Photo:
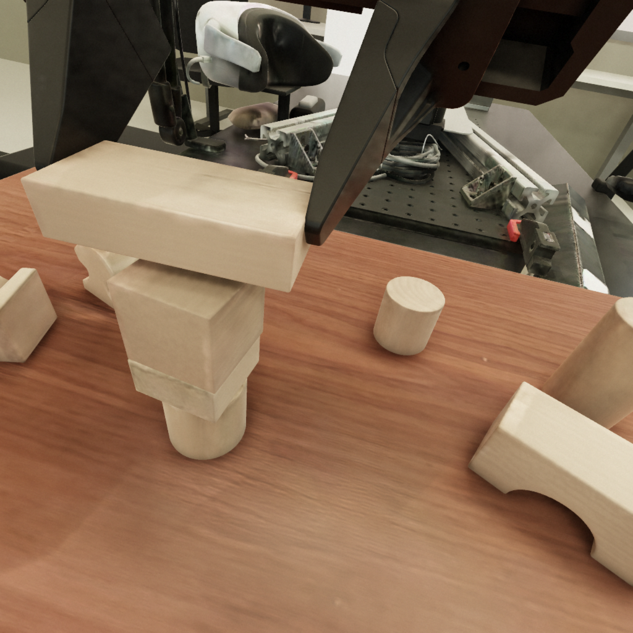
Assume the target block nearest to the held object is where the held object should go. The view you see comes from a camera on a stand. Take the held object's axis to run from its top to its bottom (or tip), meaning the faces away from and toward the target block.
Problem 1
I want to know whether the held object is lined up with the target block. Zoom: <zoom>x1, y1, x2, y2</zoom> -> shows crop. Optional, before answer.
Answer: <zoom>0, 90, 380, 470</zoom>
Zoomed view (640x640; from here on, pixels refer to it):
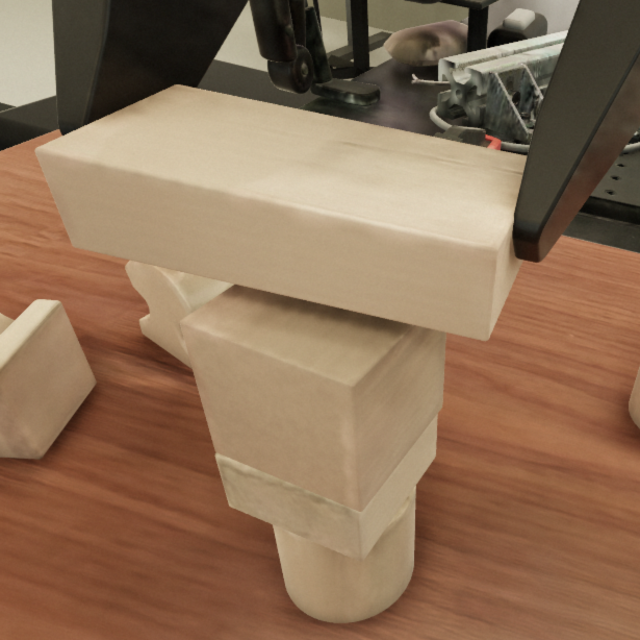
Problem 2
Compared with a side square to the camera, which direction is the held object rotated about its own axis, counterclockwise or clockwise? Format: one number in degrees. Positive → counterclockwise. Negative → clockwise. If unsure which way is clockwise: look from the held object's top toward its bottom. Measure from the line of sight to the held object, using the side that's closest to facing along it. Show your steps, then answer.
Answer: Across its bottom, its midline runs from x=140, y=204 to x=512, y=286
Square to the camera, that would run from x=96, y=253 to x=511, y=237
So it's rolled about 29° clockwise
=> -29
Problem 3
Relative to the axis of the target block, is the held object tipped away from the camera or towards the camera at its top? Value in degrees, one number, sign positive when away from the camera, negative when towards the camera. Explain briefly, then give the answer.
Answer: Bottom at x=322, y=244
10 mm back along its center line: x=315, y=182
If it were straight, that would be at x=316, y=182
The difference has a component of 0.6 px towards the camera
At about 3.01 px/mm, that's 0.6 / 3.01 = 0.2 mm
Its top leans asin(0.2 / 10) = 1° that way, so its bottom points away from the camera
=> -1
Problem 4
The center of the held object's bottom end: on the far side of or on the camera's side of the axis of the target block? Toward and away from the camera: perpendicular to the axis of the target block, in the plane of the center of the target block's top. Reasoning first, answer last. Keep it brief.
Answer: Bottom at x=322, y=244, target block at x=325, y=301
Gap along the axis ≈ 8.4 mm
Pushed straight on, it lands at x=326, y=291
Its miss has a component of 10.5 px away from the camera
Scale that way ≈ 3.48 px/mm
Offset = 10.5 / 3.48 = 3.0 mm
=> Far side
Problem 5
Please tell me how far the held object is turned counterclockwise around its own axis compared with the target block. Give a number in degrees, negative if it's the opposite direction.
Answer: +8
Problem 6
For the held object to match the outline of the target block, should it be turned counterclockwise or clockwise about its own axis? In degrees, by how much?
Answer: Clockwise, 8°
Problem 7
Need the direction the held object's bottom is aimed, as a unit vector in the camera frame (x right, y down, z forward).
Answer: [-0.12, 0.74, 0.66]
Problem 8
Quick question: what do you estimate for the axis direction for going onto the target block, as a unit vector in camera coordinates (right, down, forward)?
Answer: [-0.13, 0.76, 0.64]
